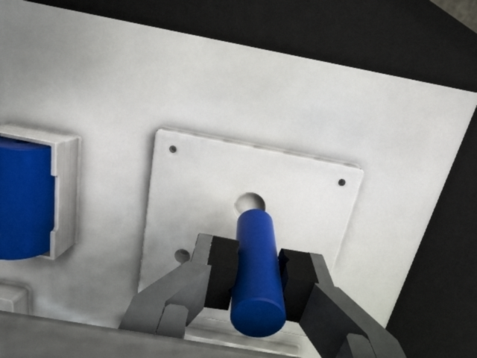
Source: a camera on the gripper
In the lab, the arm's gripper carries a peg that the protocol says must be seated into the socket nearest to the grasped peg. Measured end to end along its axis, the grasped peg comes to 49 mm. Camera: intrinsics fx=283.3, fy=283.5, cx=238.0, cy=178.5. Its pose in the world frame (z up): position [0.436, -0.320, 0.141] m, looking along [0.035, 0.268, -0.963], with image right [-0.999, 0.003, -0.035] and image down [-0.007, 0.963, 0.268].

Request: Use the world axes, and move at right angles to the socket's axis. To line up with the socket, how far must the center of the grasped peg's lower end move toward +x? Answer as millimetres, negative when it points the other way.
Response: 2.3
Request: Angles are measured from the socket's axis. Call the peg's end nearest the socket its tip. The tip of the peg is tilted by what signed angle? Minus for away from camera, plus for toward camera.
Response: +8.8°
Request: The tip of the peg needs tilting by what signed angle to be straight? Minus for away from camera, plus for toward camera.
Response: -8.8°
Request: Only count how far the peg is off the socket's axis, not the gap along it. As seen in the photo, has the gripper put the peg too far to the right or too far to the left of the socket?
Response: It has put it too far to the right.
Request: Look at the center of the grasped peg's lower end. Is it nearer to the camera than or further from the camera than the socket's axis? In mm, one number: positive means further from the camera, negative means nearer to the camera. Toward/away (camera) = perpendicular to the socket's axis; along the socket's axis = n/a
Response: -3.6
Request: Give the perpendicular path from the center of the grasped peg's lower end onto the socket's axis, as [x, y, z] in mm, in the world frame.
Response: [2.3, 3.7, 0.0]
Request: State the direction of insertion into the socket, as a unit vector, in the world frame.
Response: [0.00, 0.00, -1.00]
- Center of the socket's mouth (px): [249, 207]
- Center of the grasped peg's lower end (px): [254, 224]
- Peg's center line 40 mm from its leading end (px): [257, 294]
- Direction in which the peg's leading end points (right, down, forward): [0.03, -0.41, 0.91]
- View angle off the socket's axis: 21.3°
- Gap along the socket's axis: 29.5 mm
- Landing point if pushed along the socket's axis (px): [253, 201]
